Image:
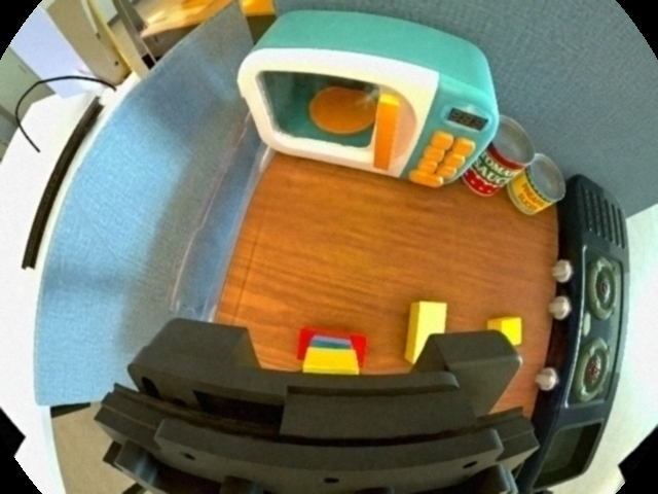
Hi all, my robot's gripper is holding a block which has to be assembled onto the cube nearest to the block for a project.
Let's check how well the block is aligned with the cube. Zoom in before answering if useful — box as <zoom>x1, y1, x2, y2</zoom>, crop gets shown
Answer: <zoom>280, 310, 390, 420</zoom>
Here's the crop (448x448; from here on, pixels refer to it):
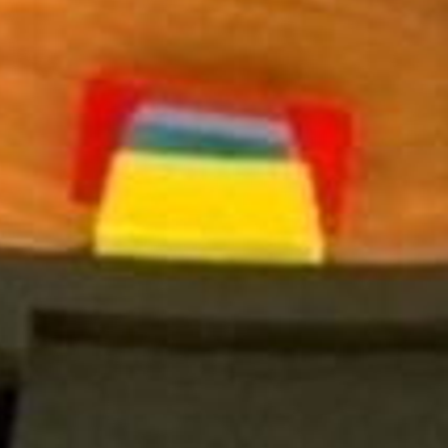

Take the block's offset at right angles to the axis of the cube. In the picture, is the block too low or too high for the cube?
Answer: It's too low in the picture.

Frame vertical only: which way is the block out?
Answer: Toward the bottom
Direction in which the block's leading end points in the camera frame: [0.01, 0.02, 1.00]

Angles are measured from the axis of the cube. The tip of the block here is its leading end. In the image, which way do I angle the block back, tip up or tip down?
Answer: Tip down

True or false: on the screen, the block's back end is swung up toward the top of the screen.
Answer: False

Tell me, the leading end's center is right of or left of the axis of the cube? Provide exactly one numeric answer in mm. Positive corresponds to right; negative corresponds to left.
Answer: 1

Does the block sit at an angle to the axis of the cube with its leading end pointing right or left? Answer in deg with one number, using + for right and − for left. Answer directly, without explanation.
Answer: 0
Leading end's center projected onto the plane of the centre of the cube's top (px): [204, 225]

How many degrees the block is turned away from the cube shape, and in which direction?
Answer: 4° counterclockwise

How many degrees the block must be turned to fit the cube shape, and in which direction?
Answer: 4° clockwise
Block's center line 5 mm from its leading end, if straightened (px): [203, 244]
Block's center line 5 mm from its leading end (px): [203, 251]
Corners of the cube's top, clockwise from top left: [124, 120], [298, 143], [274, 305], [102, 282]
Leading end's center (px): [204, 237]
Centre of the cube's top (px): [199, 215]

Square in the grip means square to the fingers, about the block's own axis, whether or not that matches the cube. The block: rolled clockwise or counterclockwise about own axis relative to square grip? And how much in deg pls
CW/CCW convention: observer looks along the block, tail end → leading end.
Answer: 1° clockwise
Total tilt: 12°
